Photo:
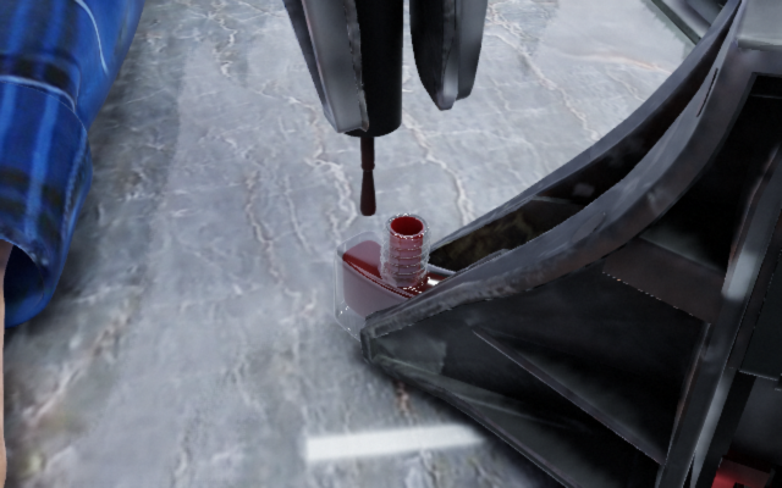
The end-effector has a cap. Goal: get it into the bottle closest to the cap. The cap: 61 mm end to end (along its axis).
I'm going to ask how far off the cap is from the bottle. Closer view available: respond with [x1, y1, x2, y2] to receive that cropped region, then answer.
[290, 120, 460, 290]
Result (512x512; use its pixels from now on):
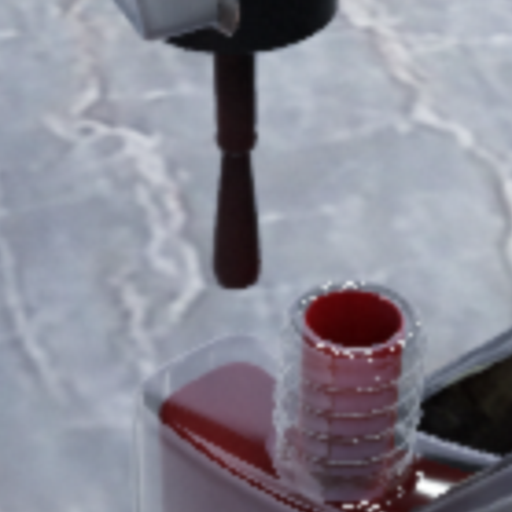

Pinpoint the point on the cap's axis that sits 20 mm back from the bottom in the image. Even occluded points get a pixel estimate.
(232, 62)

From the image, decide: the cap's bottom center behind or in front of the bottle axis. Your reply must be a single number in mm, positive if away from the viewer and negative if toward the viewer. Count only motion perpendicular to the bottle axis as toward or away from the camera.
3.8

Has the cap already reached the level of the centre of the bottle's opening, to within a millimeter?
Yes

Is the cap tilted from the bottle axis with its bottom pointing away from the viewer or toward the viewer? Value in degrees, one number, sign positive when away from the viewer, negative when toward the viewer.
-2.1

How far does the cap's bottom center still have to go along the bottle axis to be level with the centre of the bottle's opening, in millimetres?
0.4 mm

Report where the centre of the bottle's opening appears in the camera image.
(353, 318)

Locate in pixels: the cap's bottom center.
(236, 281)

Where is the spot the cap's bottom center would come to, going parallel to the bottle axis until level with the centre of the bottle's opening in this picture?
(236, 285)

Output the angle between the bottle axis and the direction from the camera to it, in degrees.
50.9 deg
